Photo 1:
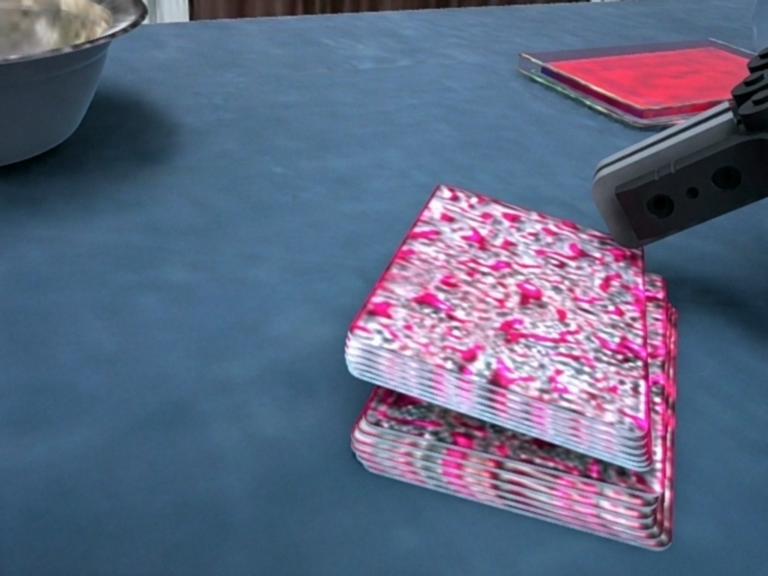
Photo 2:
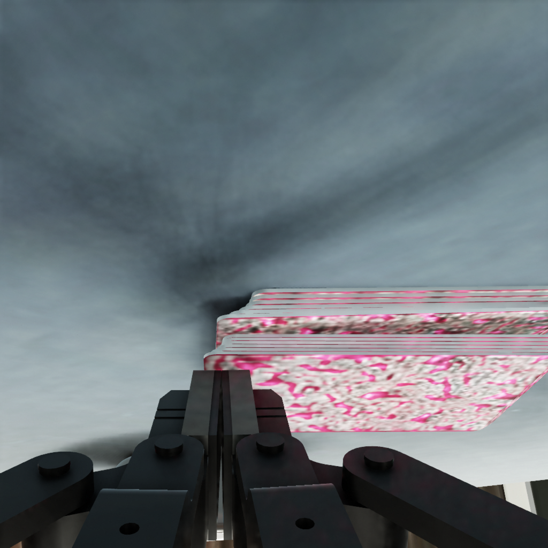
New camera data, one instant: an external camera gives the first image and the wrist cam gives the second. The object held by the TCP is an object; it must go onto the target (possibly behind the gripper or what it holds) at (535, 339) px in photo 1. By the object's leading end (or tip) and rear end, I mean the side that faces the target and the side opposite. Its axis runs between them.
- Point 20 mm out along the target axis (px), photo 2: (386, 422)
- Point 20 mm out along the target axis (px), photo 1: (549, 265)
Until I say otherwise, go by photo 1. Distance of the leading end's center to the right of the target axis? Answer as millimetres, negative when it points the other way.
-4.9
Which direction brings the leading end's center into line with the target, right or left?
Right
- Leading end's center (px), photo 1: (519, 309)
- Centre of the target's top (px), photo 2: (377, 350)
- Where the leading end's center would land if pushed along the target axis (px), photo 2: (375, 355)
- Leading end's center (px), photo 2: (378, 381)
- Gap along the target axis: 7.5 mm
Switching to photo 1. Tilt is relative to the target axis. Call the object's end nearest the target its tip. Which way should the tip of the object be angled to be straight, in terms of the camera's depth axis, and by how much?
Away from the camera, 2.2°
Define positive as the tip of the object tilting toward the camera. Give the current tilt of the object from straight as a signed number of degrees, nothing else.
2.2
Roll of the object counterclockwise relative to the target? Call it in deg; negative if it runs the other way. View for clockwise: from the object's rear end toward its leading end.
+2.4
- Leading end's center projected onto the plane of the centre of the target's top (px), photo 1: (514, 336)
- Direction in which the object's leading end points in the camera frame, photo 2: [-0.03, -0.85, 0.53]
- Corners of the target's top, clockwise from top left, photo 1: (455, 234), (669, 275), (664, 509), (349, 428)
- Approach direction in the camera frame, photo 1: [-0.06, 0.86, 0.51]
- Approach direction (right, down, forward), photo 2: [-0.06, -0.91, 0.40]
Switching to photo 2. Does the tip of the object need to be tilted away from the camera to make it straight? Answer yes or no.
no
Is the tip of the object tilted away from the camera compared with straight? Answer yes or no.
yes
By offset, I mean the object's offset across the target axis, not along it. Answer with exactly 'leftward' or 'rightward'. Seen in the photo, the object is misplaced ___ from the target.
leftward
